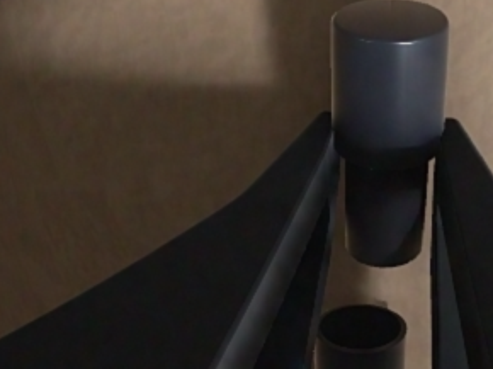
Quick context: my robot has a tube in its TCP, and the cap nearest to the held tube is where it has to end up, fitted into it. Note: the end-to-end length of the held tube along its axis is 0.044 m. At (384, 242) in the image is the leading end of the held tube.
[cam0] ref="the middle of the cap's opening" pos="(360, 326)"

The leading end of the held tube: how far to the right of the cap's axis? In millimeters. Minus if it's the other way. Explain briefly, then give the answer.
Leading end at (384, 242), cap at (360, 326)
Gap along the axis ≈ 20.9 mm
Pushed straight in, it lands at (381, 335)
Its miss has a component of 21.5 px to the right
Scale that way ≈ 5.35 px/mm
Offset = 21.5 / 5.35 = 4.0 mm
Answer: 4.0
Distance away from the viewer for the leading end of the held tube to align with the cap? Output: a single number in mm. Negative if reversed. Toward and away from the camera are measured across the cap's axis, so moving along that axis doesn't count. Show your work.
Leading end at (384, 242), cap at (360, 326)
Gap along the axis ≈ 20.9 mm
Pushed straight in, it lands at (381, 335)
Its miss has a component of 8.4 px toward the viewer
Scale that way ≈ 2.86 px/mm
Offset = 8.4 / 2.86 = 2.9 mm
Answer: 2.9
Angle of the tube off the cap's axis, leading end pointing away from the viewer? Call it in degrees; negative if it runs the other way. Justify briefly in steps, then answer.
If it were straight, the tube would be seen about 62° from end-on
It's seen about 49° from end-on
Its rear end leans 62 - 49 = 13° toward the viewer, so its leading end points away from the viewer
Answer: 13
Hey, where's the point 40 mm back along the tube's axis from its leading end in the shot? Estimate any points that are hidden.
(390, 39)
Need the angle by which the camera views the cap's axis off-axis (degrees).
55°
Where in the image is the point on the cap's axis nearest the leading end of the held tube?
(361, 235)
